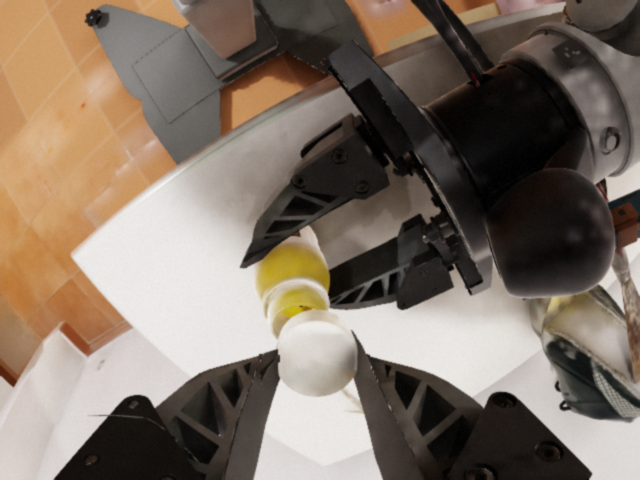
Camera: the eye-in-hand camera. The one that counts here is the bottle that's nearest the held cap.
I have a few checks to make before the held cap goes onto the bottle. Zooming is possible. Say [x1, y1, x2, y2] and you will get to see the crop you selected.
[230, 260, 400, 430]
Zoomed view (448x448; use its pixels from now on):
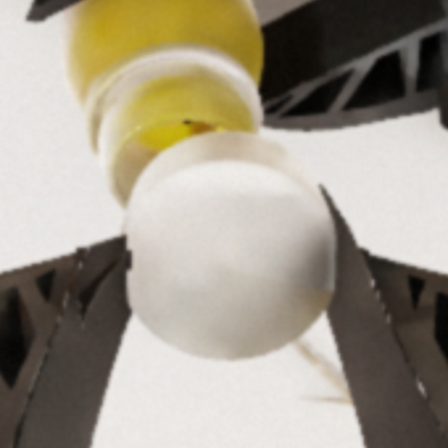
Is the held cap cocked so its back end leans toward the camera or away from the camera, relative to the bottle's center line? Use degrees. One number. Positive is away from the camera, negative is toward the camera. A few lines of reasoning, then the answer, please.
If it were straight, the held cap would be seen about 46° from end-on
It's seen about 21° from end-on
Its back end leans 46 - 21 = 25° toward the camera, so its leading end points away from the camera
Final answer: -25
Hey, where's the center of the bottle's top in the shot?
(187, 178)
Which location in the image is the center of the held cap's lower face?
(227, 226)
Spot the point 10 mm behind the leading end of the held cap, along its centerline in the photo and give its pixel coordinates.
(228, 250)
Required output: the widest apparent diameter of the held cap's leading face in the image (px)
201 px
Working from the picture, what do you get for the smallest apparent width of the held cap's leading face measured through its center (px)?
183 px
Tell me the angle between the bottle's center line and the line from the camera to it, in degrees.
42°
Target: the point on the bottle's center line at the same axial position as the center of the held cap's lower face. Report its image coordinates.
(196, 228)
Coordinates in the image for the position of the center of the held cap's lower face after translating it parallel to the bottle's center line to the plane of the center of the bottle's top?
(215, 177)
